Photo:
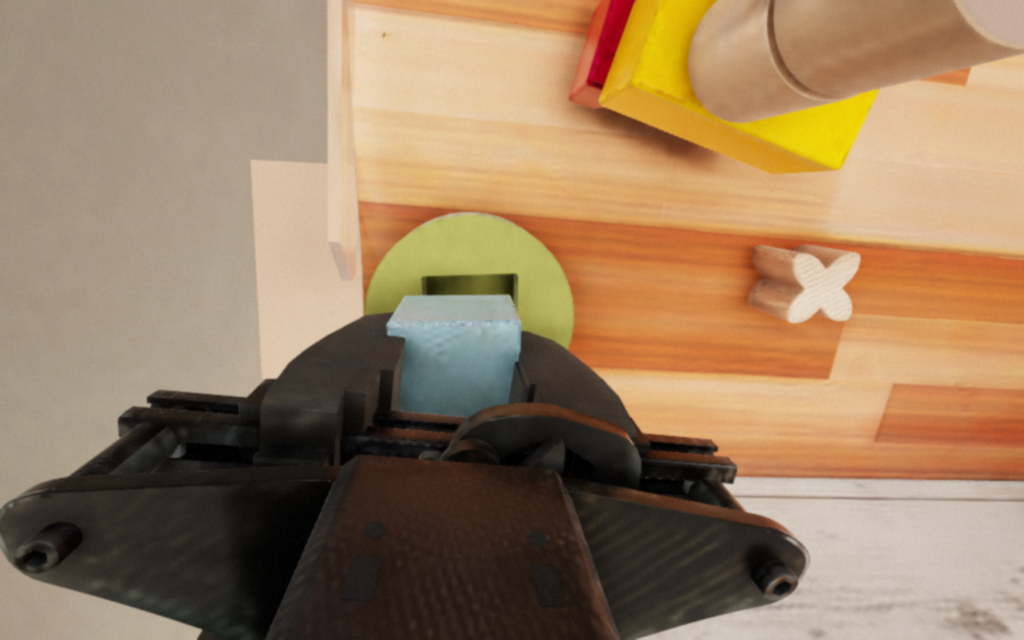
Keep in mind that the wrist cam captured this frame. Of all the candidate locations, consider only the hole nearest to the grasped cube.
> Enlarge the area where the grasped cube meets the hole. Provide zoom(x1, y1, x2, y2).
zoom(350, 220, 580, 450)
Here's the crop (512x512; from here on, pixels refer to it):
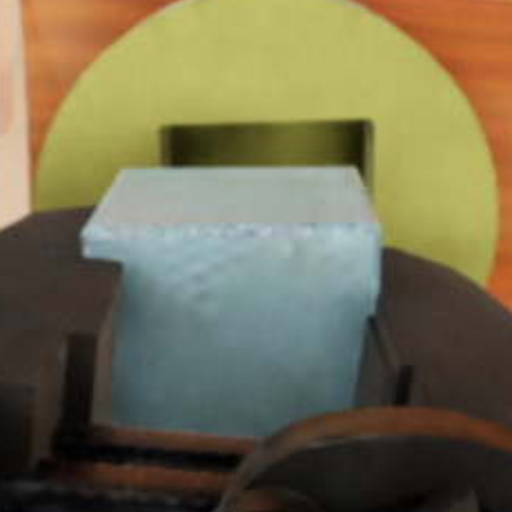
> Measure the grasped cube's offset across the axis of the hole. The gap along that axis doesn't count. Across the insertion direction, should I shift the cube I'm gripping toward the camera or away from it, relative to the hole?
I should shift it away from the camera.
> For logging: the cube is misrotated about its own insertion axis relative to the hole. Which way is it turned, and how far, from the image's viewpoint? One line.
clockwise 2 degrees
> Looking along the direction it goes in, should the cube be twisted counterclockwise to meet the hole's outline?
Yes.
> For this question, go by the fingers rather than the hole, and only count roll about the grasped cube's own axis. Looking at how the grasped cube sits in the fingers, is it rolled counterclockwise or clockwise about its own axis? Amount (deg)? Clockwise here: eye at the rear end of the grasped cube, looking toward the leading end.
7° counterclockwise
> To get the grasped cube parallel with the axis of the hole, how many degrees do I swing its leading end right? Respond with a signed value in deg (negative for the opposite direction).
0
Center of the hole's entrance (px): (270, 228)
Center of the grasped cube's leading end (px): (241, 281)
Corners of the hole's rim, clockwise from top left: (158, 123), (373, 119), (374, 325), (170, 333)
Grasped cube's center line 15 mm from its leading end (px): (239, 324)
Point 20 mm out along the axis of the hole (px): (270, 269)
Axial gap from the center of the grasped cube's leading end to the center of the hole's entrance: 27 mm
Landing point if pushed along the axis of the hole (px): (245, 222)
